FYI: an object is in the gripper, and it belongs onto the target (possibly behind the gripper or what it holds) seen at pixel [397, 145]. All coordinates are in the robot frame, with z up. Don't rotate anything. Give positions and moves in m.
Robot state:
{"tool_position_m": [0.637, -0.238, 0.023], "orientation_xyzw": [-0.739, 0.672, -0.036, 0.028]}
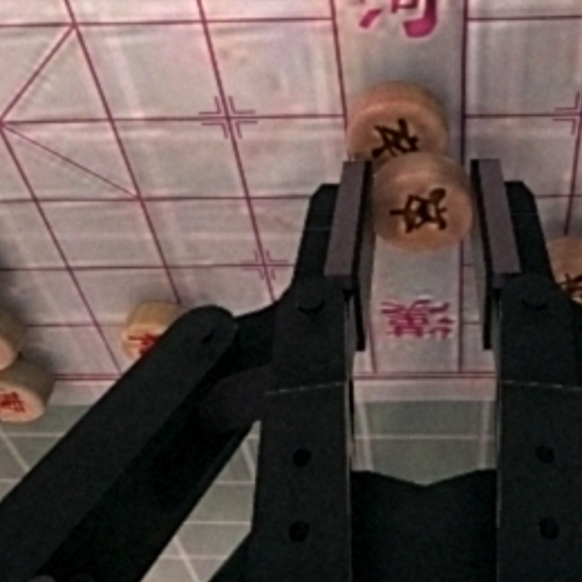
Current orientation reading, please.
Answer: [-0.739, 0.672, -0.036, 0.028]
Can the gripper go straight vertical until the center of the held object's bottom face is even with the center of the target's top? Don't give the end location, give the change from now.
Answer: [0.000, 0.000, -0.003]
